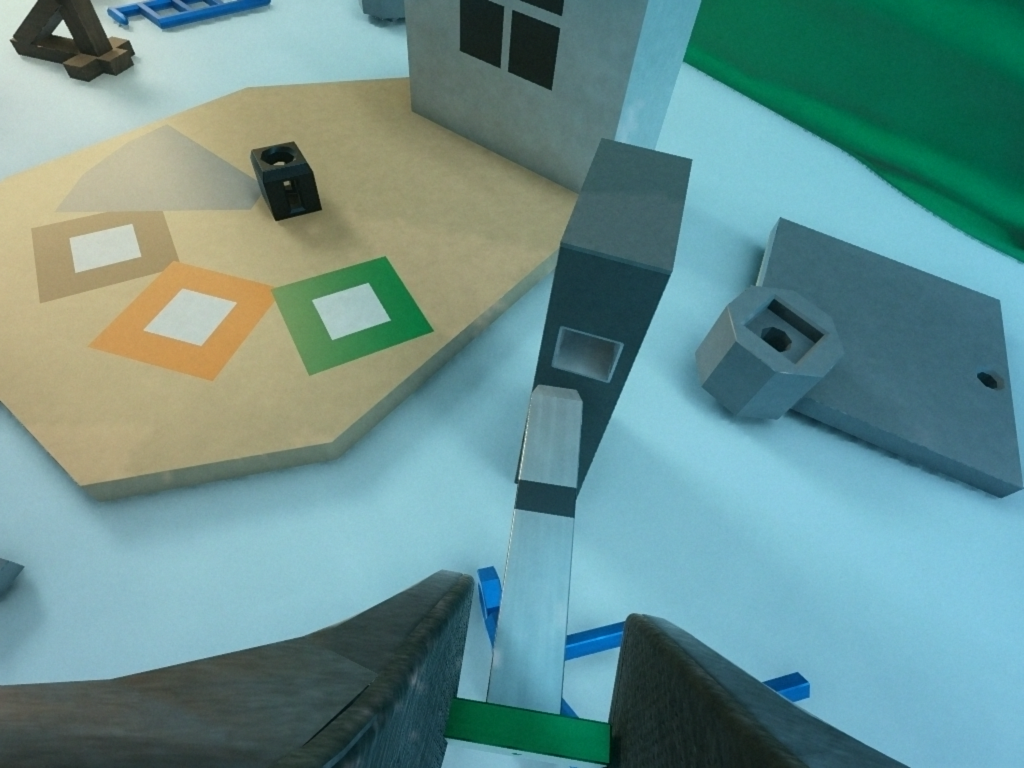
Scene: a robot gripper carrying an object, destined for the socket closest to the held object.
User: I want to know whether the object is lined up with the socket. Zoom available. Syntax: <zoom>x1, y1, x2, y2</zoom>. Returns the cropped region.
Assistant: <zoom>380, 270, 700, 590</zoom>
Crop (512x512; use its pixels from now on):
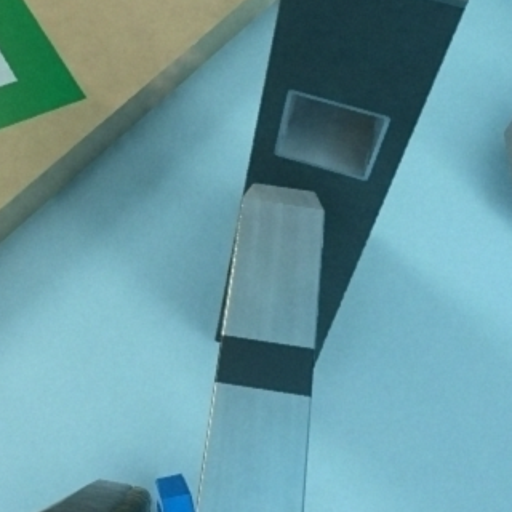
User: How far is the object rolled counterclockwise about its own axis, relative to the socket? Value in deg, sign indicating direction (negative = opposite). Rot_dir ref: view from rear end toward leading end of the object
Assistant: 2
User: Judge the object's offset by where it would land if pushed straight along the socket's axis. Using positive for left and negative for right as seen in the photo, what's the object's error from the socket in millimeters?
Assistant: +4 mm
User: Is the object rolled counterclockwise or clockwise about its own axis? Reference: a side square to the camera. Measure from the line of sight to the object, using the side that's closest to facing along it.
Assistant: Clockwise
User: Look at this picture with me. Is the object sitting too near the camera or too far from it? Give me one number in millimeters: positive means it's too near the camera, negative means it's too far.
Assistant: -6 mm
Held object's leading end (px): [280, 204]
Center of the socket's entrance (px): [329, 137]
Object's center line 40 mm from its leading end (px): [248, 495]
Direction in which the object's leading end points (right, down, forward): [0.14, -0.78, 0.61]
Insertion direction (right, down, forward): [0.29, -0.75, 0.59]
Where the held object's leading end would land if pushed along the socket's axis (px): [296, 154]
